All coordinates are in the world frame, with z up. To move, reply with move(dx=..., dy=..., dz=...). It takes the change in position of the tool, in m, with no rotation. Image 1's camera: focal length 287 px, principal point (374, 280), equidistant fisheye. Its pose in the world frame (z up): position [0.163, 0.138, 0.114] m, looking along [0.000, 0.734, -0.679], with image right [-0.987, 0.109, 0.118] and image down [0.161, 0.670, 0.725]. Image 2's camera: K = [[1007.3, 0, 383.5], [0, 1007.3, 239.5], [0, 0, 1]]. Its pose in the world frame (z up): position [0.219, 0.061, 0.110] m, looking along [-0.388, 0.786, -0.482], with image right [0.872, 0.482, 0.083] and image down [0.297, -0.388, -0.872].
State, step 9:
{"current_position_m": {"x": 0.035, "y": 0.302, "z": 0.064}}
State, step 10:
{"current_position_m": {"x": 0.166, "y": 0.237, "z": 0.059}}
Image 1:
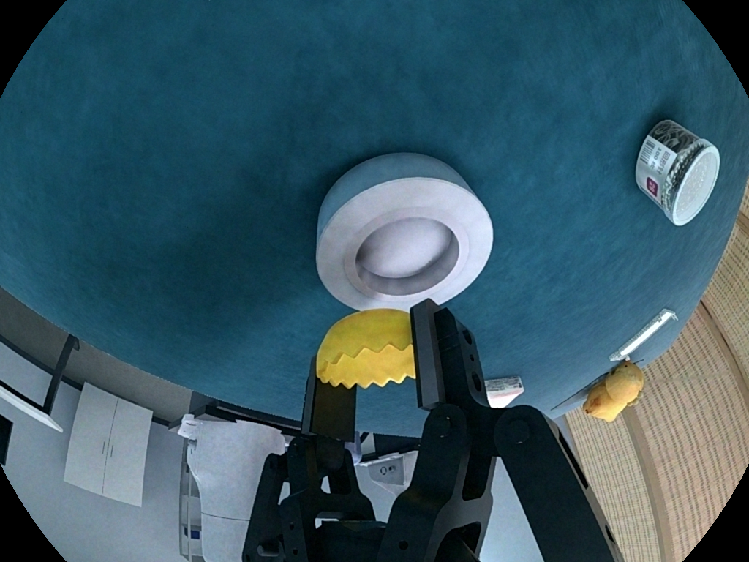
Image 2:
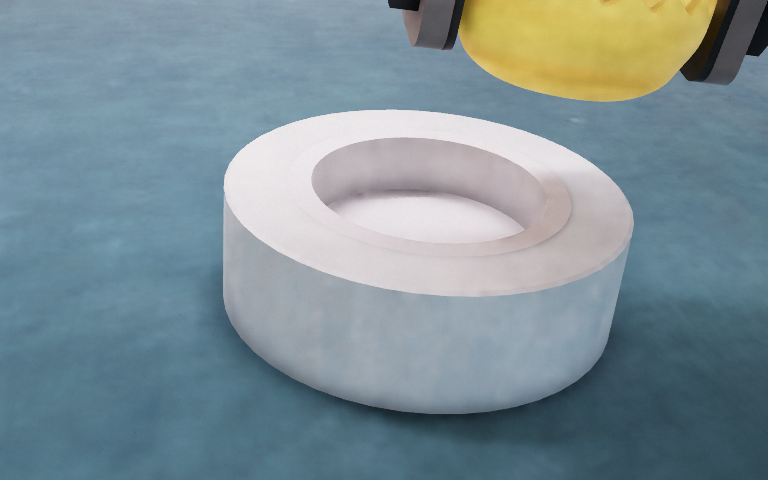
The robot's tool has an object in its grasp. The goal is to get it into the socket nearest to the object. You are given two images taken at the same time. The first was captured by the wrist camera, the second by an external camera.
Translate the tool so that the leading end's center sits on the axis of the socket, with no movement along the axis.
move(dx=-0.020, dy=-0.009, dz=0.000)
